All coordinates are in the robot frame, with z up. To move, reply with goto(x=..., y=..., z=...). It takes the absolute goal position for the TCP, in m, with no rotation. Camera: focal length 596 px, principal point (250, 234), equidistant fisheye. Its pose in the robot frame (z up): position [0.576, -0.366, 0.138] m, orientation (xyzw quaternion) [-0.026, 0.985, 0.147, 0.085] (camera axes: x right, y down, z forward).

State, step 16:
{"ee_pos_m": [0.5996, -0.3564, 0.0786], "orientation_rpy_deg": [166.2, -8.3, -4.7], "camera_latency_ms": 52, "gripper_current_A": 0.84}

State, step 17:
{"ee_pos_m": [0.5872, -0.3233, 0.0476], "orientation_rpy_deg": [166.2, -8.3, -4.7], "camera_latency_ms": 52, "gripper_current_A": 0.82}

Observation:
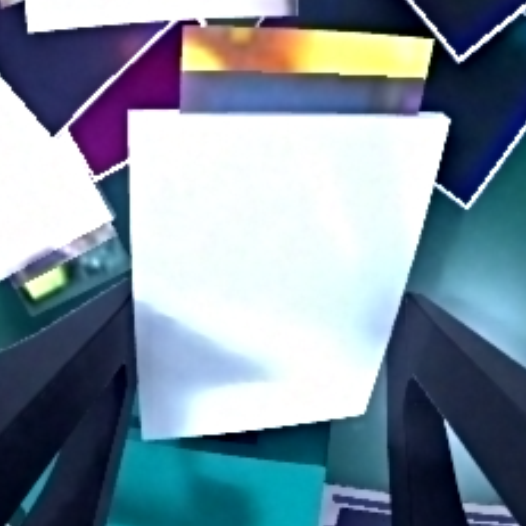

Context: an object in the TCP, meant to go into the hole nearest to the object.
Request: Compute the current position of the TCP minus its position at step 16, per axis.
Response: [-0.0124, 0.0331, -0.0310]
